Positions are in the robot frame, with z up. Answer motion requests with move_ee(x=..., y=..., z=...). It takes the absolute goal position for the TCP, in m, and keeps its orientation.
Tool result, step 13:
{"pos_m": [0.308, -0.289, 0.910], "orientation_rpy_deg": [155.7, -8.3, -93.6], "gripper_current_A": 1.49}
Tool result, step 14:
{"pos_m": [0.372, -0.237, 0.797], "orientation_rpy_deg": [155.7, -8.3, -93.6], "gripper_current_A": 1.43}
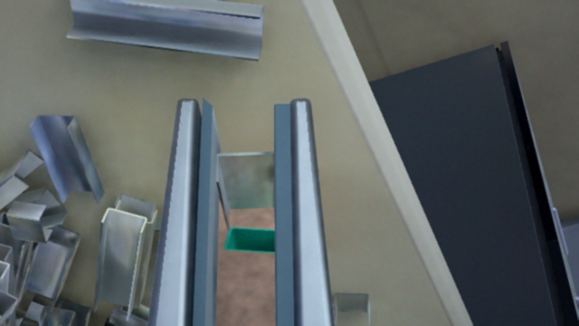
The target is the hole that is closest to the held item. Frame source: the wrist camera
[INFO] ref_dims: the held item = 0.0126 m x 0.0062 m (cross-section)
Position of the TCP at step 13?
[0.308, -0.289, 0.910]
